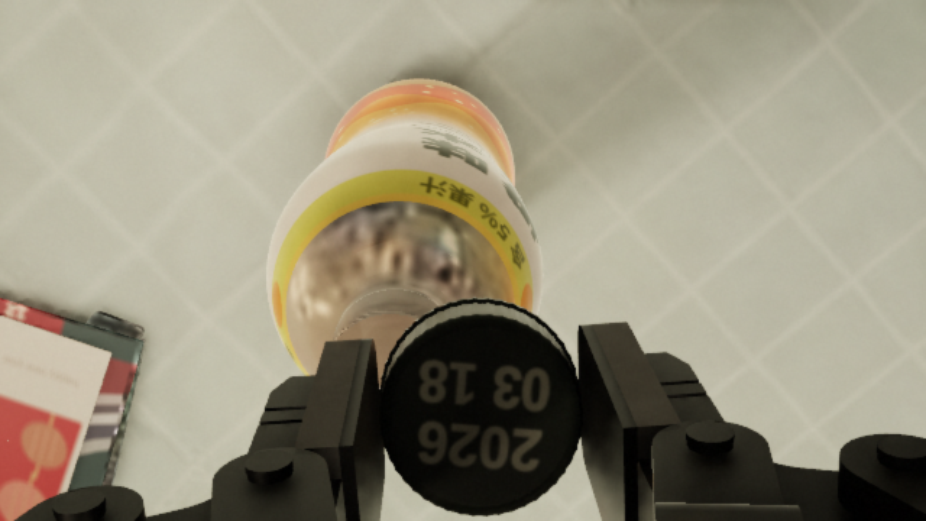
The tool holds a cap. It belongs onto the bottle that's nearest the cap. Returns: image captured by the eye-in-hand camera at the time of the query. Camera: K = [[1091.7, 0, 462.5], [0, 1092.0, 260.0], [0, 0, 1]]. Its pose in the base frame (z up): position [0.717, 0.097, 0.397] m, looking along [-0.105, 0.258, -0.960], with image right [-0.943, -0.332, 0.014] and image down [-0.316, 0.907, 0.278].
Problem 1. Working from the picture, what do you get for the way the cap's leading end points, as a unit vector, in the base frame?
[-0.08, 0.22, -0.97]
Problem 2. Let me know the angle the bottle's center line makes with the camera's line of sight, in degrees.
22°
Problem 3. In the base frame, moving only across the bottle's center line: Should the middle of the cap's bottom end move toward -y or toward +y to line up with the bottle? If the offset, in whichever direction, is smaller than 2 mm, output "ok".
+y
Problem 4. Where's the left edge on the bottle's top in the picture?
(325, 373)
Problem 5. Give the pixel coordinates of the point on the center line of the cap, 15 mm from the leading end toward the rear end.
(481, 414)
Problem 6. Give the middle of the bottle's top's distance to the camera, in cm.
21.0 cm
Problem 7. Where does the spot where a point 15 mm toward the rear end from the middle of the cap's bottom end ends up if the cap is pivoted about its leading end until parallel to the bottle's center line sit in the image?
(482, 438)
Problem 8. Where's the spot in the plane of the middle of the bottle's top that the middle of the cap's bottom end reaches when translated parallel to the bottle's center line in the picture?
(473, 314)
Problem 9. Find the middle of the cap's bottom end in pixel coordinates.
(479, 395)
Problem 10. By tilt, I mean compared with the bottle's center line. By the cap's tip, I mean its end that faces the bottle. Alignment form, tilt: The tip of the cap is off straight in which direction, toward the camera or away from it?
The tip is off straight by 13° away from the camera.
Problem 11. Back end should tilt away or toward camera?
away
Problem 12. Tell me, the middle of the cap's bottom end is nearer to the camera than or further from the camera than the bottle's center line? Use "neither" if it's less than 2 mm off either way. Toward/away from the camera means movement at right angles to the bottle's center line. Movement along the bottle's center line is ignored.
Nearer
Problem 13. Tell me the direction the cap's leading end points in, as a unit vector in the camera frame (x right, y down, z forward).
[-0.01, -0.05, 1.00]
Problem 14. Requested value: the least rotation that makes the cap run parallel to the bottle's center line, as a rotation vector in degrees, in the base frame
[-13, -5, 0]
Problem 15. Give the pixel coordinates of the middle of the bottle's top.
(392, 375)
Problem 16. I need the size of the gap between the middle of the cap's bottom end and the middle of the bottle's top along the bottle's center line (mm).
38.5 mm
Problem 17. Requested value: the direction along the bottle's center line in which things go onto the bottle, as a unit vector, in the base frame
[0.00, 0.00, -1.00]
